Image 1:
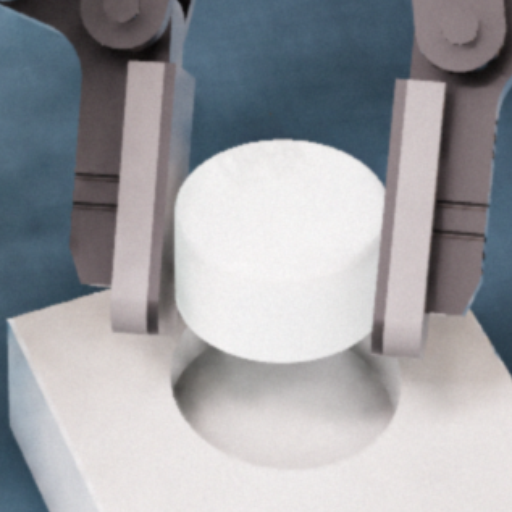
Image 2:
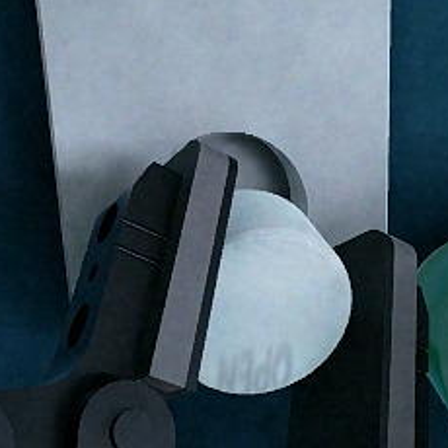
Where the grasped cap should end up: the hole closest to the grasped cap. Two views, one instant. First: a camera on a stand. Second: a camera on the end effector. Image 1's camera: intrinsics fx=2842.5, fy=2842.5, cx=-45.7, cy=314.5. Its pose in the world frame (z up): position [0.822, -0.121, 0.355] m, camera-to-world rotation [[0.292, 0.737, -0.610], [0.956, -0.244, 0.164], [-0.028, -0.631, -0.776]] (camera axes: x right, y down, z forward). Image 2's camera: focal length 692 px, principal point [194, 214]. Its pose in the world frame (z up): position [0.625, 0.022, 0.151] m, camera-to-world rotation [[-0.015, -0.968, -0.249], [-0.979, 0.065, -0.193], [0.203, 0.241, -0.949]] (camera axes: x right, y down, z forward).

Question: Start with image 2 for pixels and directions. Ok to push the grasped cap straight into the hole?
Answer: No. Tilt the grasped cap's rear end 9° up in the image, pivoting on its leading end. Shift the grasped cap 6.1 mm up in the image. Then slide it straight in.
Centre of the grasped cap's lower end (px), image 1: [281, 291]
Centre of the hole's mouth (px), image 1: [285, 376]
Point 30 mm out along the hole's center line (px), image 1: [299, 242]
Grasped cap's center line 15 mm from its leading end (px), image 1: [281, 211]
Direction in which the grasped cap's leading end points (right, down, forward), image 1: [0.07, 0.74, 0.67]
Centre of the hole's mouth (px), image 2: [225, 218]
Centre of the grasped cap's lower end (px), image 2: [236, 269]
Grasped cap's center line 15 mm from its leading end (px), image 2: [261, 313]
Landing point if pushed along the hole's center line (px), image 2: [220, 249]
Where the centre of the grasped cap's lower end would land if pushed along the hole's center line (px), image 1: [276, 343]
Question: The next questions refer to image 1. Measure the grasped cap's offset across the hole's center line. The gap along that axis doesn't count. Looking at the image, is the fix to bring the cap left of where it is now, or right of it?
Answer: The fix is to bring it right.
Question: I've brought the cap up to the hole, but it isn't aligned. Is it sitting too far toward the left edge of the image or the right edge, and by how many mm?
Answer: The left edge, 1.8 mm
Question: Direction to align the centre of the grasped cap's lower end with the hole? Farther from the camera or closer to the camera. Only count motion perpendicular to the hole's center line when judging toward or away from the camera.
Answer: Closer
